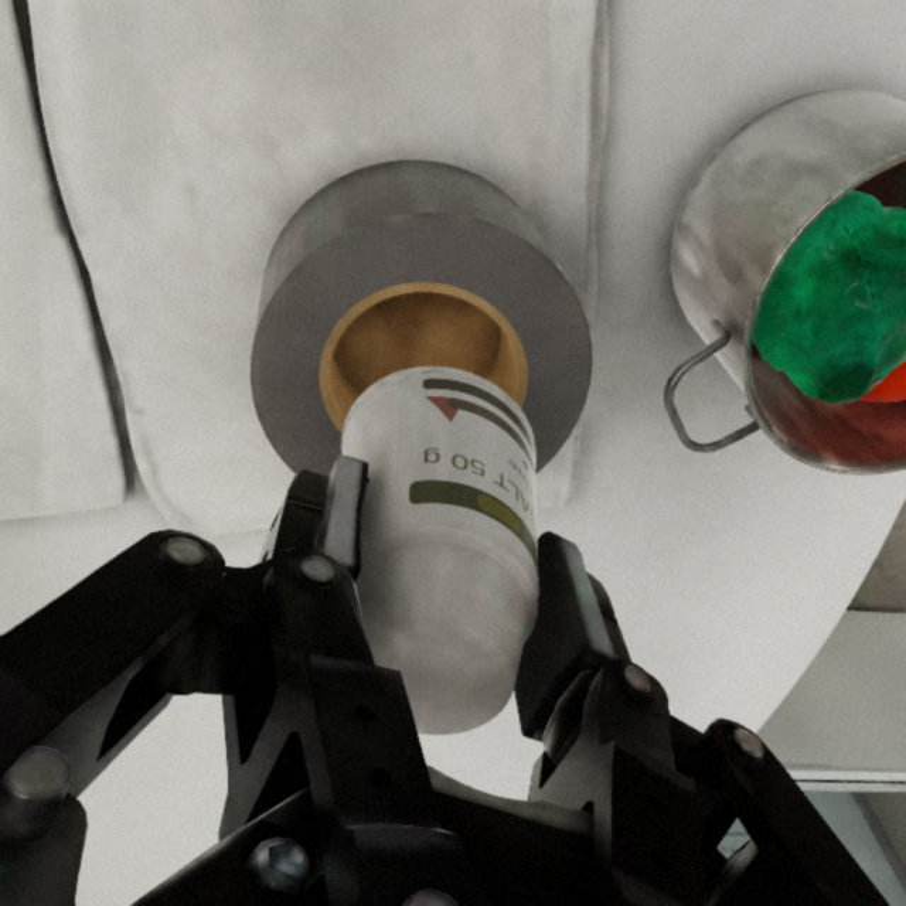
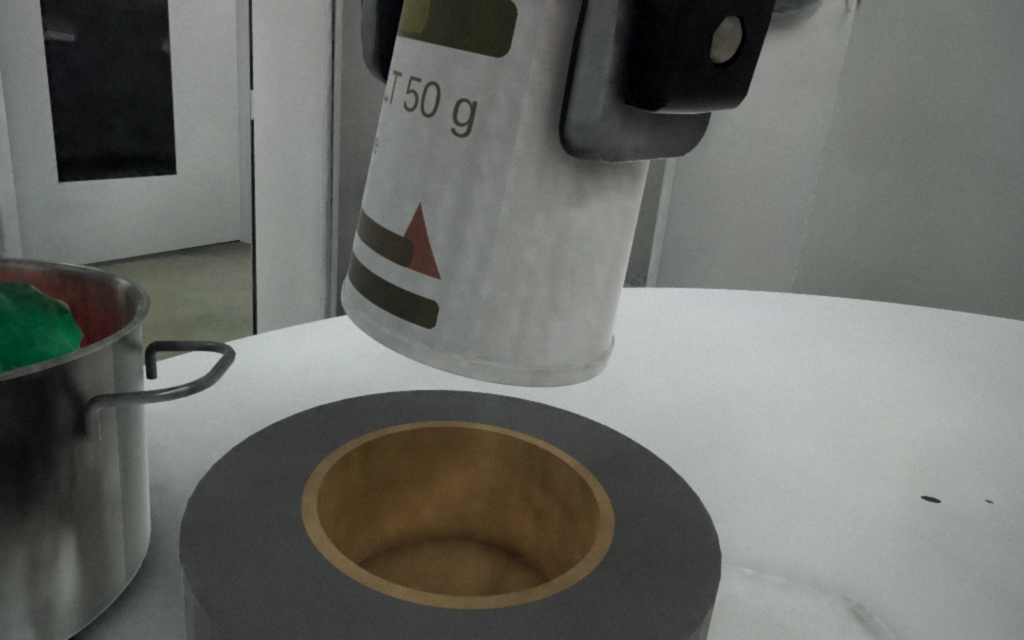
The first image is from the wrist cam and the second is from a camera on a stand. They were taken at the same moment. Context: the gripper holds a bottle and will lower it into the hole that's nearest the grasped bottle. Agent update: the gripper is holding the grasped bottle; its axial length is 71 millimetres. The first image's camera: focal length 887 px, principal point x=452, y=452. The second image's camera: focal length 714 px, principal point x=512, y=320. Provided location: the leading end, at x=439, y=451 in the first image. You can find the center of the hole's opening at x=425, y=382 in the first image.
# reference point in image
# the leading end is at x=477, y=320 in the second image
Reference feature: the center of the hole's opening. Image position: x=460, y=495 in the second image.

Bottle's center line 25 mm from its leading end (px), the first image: x=436, y=520
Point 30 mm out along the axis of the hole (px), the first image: x=437, y=443
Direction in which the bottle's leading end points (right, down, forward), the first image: [0.01, -0.57, 0.82]
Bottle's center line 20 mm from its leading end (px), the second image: x=506, y=200
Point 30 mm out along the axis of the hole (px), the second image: x=474, y=333
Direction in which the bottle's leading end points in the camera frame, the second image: [-0.24, 0.92, 0.32]
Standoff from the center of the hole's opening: 31.9 mm
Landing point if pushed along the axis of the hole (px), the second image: x=462, y=492
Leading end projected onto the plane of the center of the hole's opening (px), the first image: x=426, y=385
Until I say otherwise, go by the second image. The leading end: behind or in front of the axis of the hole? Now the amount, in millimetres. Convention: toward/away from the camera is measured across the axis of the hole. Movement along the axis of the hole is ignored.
Behind, 1.0 mm
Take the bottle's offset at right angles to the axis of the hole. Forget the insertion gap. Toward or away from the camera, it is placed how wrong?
Too far away from the camera
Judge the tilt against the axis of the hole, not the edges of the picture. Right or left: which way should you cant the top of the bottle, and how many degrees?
Left, 8 degrees
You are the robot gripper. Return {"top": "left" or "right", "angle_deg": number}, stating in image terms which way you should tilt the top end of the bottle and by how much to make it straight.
{"top": "left", "angle_deg": 8}
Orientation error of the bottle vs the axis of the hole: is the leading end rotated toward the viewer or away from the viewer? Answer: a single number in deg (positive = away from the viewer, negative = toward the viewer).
1
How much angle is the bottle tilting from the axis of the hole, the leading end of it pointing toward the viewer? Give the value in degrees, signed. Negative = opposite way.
-1
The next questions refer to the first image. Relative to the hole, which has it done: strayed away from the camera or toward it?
away
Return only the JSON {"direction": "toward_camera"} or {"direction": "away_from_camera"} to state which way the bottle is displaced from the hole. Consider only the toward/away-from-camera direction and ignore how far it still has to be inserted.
{"direction": "away_from_camera"}
